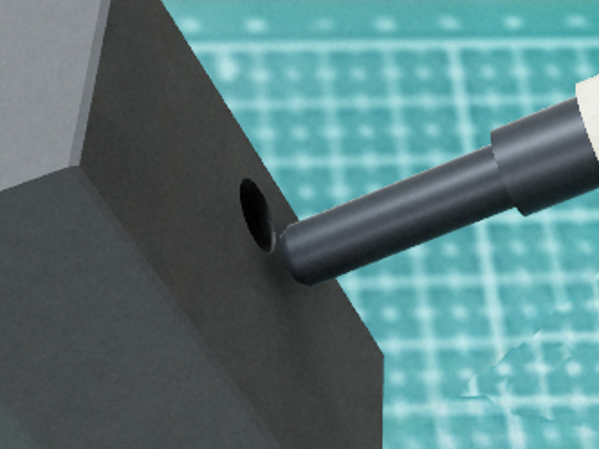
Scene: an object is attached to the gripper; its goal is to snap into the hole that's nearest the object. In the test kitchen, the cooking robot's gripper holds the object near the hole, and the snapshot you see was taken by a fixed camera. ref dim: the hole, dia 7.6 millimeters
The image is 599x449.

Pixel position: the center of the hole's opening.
[257, 215]
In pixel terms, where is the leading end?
[292, 259]
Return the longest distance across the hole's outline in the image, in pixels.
79 px
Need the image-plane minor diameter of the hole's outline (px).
26 px
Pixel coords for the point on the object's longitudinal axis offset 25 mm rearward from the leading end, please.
[528, 165]
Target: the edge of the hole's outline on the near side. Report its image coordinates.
[244, 219]
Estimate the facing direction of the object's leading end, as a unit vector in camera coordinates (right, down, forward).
[-0.91, 0.33, 0.26]
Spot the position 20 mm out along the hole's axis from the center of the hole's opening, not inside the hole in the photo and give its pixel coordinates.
[447, 151]
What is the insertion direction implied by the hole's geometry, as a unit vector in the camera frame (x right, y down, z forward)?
[-0.92, 0.27, 0.29]
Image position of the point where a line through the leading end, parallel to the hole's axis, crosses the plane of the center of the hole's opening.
[276, 264]
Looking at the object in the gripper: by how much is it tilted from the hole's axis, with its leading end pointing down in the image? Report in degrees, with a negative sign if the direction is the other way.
+3
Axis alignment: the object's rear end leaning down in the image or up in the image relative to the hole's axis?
up
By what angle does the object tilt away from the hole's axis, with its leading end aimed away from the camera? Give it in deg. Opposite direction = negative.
-2
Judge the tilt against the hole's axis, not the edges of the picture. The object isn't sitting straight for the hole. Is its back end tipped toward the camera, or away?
Away
